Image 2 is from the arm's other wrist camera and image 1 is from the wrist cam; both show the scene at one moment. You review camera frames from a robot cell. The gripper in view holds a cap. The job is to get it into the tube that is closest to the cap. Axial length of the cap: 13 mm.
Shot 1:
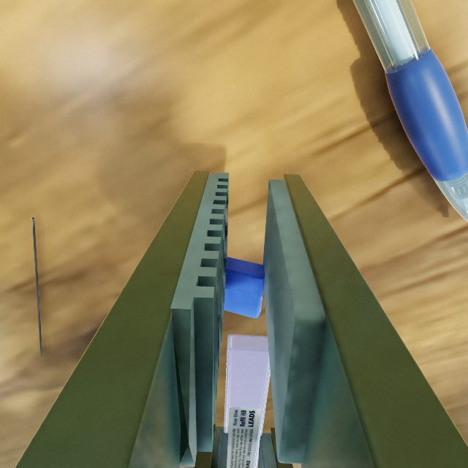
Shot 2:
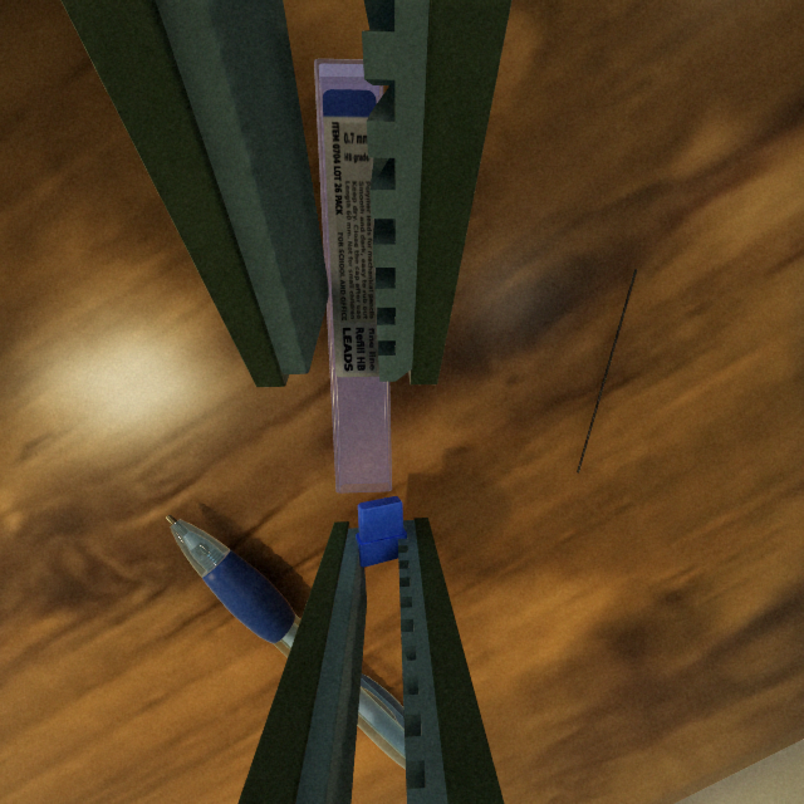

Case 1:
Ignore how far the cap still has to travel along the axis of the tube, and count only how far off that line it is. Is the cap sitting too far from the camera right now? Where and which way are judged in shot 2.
Yes
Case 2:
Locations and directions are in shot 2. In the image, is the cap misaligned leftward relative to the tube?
No
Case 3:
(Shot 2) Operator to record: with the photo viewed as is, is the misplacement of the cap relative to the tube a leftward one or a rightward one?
Rightward
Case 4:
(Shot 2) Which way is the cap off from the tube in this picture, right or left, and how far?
Right, 3.0 mm
